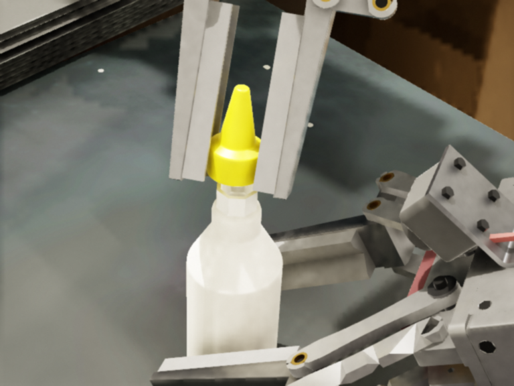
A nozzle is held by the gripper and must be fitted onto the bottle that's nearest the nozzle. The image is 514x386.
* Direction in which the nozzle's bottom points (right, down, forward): [-0.09, 0.83, 0.55]
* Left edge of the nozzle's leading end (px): (206, 169)
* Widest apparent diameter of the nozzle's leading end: 57 px
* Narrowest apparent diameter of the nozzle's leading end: 31 px

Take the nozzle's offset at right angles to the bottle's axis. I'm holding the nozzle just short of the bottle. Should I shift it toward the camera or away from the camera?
I should shift it toward the camera.

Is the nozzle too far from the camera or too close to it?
Too far from the camera, by 2.8 mm.
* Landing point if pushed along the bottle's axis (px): (234, 180)
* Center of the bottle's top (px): (237, 185)
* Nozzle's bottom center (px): (234, 172)
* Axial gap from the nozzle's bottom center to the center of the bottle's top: 3.7 mm

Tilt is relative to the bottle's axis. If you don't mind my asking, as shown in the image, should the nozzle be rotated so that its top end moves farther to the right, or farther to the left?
Its top end should move 2.7° farther to the left.

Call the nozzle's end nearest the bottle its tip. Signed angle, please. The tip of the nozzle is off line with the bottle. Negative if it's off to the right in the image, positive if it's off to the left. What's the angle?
2.7°
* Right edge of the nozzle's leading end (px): (262, 174)

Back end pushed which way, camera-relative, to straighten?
Toward the camera.
